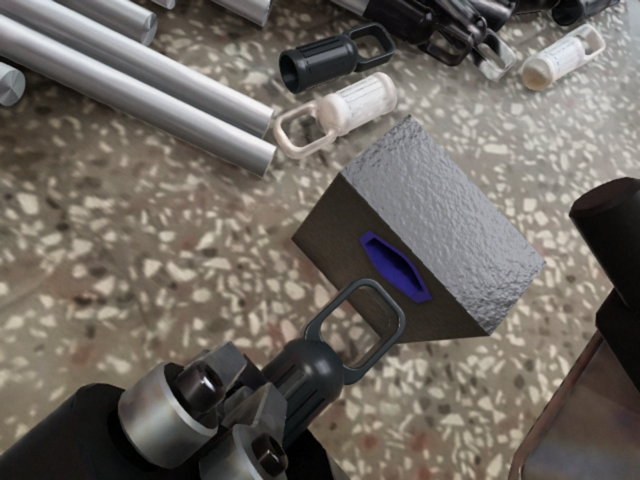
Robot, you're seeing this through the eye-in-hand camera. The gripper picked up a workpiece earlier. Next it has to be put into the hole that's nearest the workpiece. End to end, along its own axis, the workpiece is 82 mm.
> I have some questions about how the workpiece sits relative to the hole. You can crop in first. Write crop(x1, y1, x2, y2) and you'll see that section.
crop(260, 170, 520, 430)
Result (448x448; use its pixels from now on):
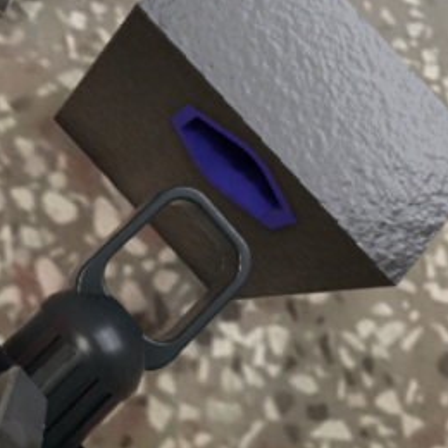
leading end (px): [217, 218]
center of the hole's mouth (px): [230, 168]
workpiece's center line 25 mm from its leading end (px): [141, 293]
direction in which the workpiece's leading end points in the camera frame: [0.72, -0.62, 0.30]
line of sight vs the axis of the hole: 64 deg
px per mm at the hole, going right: 4.0
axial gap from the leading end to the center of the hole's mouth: 17.0 mm
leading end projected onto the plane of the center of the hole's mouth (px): [262, 171]
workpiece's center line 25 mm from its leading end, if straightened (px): [145, 295]
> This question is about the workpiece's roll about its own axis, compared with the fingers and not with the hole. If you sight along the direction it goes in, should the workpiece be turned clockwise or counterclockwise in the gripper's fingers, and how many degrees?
Clockwise, 5 degrees
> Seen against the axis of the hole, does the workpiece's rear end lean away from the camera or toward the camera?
away
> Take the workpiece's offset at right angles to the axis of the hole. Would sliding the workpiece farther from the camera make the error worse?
No
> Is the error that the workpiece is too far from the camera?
No
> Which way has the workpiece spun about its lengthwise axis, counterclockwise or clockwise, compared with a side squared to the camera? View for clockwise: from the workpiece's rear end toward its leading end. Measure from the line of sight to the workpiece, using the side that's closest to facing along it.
clockwise
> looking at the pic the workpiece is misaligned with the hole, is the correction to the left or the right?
to the left
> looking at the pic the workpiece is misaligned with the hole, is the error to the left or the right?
to the right
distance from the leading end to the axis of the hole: 12.3 mm
